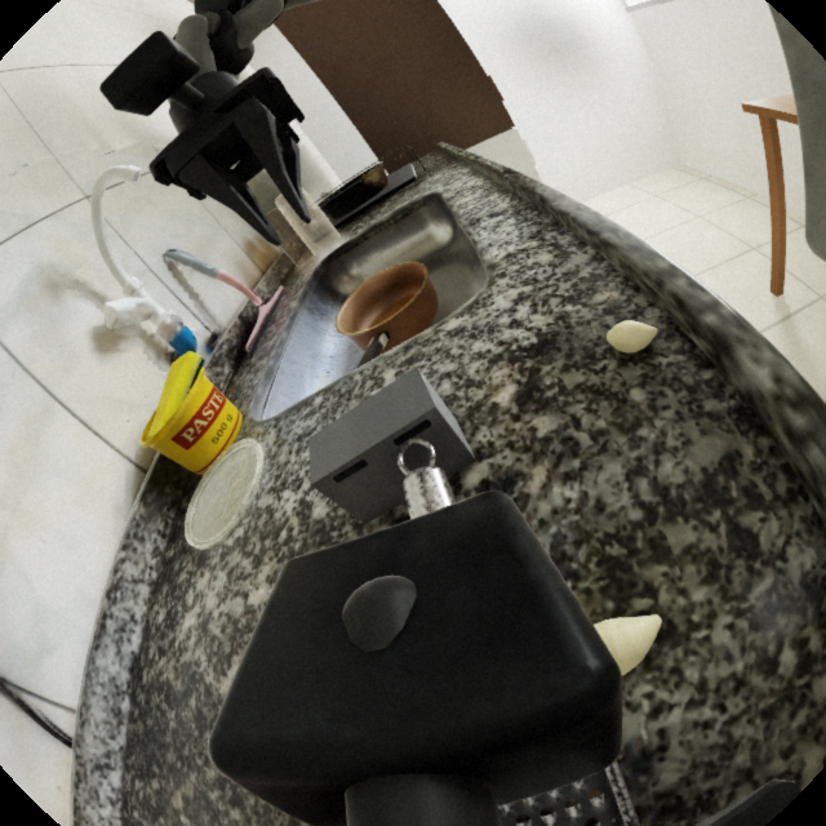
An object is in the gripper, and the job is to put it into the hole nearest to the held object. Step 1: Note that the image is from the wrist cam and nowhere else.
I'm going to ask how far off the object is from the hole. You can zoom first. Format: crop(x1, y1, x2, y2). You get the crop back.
crop(360, 410, 490, 540)
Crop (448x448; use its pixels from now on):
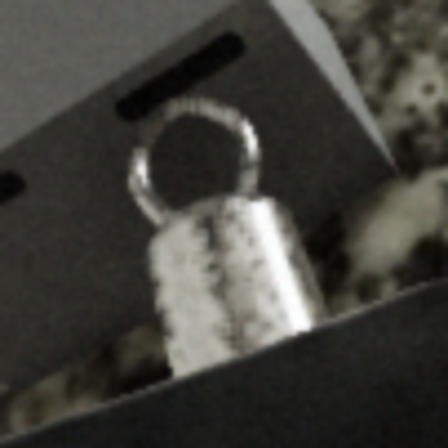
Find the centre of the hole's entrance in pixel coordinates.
(180, 78)
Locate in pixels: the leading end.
(173, 100)
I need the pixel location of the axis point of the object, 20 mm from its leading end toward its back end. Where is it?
(206, 205)
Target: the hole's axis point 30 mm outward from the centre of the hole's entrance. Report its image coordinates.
(230, 225)
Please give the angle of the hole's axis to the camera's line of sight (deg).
42
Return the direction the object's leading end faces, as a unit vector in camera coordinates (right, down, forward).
[-0.23, -0.67, 0.71]
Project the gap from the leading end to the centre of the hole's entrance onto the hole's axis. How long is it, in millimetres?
2 mm
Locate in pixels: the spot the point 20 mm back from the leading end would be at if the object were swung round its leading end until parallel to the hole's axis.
(205, 195)
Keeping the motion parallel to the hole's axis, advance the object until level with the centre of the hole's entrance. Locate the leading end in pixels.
(171, 93)
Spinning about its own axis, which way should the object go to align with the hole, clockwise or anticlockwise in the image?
It should go anticlockwise.
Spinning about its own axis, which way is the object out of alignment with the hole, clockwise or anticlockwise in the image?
It's out clockwise.
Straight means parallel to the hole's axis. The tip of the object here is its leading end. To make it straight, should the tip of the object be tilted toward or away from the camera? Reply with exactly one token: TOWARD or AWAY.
AWAY
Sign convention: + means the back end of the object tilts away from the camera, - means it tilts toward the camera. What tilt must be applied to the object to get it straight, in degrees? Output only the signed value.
-6
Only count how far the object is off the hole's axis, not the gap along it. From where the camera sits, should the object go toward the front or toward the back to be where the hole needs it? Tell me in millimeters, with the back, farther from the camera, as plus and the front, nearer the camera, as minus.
-2 mm
